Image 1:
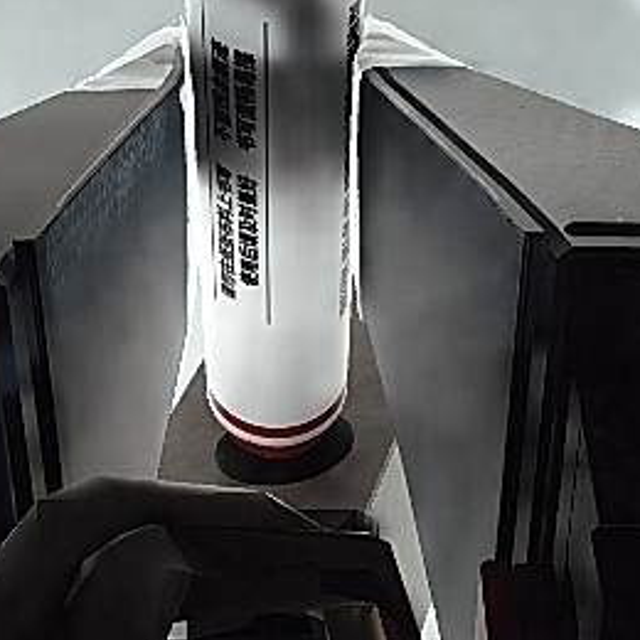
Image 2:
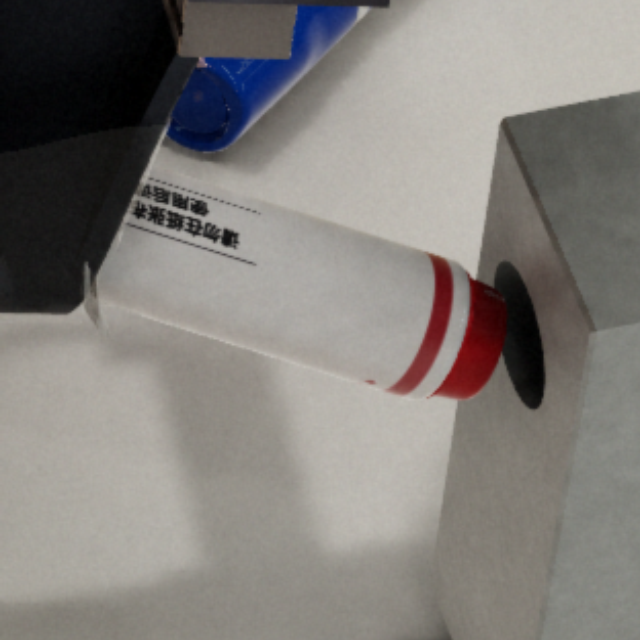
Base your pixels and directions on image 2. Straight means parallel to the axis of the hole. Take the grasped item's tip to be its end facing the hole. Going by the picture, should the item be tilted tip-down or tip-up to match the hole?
tip-up

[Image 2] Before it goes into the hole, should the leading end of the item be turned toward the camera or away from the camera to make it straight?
toward

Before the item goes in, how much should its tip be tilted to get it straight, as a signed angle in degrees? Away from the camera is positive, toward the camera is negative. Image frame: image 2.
-12°
